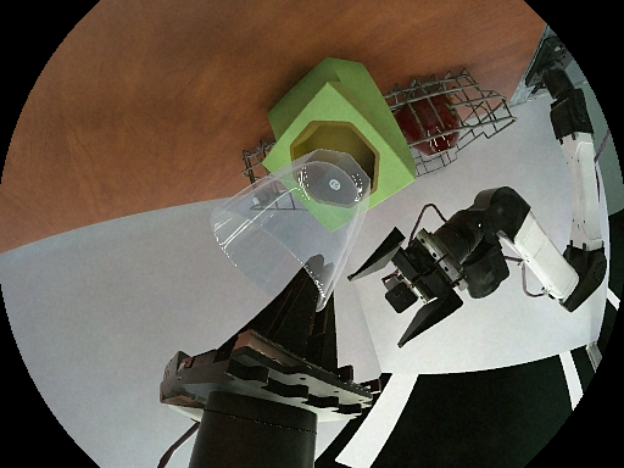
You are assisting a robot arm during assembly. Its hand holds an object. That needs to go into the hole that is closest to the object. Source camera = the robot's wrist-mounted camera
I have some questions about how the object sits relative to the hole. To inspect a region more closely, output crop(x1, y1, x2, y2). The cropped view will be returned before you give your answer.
crop(220, 50, 450, 280)
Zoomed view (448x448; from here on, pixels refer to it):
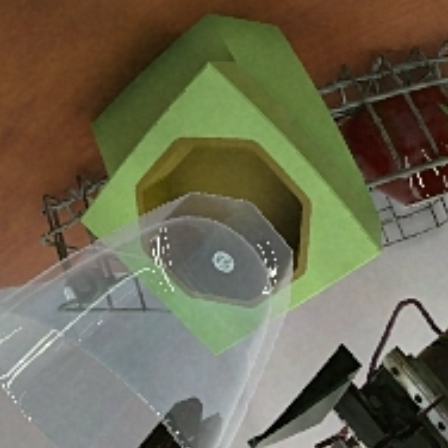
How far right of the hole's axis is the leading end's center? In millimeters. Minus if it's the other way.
7.7
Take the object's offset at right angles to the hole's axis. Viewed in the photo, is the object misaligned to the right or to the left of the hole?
Right
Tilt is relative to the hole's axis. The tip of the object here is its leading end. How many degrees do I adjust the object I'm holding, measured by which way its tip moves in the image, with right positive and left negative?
-8°
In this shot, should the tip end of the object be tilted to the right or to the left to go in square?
It should be tilted to the left.
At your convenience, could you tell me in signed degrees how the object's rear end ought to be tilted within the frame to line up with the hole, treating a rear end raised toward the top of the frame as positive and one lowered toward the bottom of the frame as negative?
+7°
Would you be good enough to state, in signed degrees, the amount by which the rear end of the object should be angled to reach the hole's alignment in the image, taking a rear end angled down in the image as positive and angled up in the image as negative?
-7°
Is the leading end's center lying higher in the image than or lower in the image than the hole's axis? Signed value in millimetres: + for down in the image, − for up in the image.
9.3
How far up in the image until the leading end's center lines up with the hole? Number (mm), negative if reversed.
9.3
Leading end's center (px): (225, 259)
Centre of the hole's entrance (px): (218, 226)
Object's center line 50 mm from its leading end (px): (159, 332)
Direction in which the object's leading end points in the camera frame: [0.52, -0.65, 0.56]
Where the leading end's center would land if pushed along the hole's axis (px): (233, 248)
